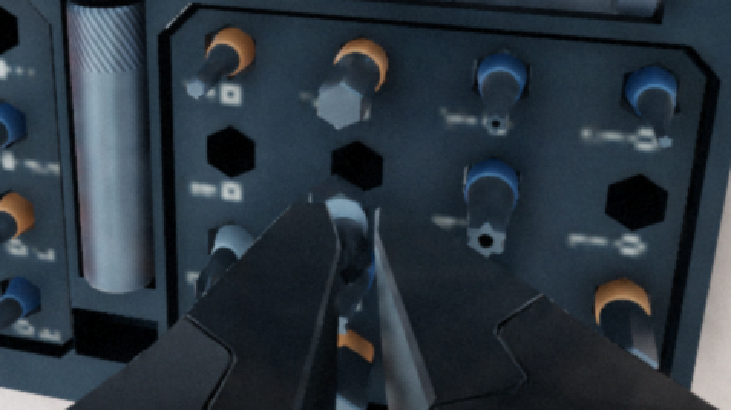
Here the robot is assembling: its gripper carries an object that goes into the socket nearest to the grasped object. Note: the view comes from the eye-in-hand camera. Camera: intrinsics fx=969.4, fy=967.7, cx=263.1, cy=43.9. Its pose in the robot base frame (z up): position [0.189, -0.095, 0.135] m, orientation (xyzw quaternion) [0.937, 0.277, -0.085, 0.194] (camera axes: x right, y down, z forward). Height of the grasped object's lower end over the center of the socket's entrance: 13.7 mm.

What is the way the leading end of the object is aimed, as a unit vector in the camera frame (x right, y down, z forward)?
[0.01, -0.11, 0.99]

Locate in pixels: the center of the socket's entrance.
(357, 167)

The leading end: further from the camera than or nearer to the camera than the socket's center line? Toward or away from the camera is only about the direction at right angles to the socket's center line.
Nearer

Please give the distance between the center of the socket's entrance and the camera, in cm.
13.3 cm

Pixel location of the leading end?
(335, 201)

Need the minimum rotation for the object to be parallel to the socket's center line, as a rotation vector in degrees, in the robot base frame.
[19, -6, 0]

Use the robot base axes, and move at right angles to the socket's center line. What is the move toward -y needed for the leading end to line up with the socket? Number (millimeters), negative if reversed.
1.5

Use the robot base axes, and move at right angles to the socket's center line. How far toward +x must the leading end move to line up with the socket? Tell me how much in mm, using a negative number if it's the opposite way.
1.3

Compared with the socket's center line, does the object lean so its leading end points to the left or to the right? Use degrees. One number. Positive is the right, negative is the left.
-9

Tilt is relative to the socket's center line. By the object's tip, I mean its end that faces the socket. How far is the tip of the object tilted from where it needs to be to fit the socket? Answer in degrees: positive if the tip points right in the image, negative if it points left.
-9°

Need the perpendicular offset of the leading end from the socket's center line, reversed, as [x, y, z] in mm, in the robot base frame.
[1.3, -1.5, 0.0]

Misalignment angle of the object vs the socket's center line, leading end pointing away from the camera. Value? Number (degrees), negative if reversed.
17

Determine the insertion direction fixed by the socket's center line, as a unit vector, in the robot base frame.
[0.00, 0.00, -1.00]
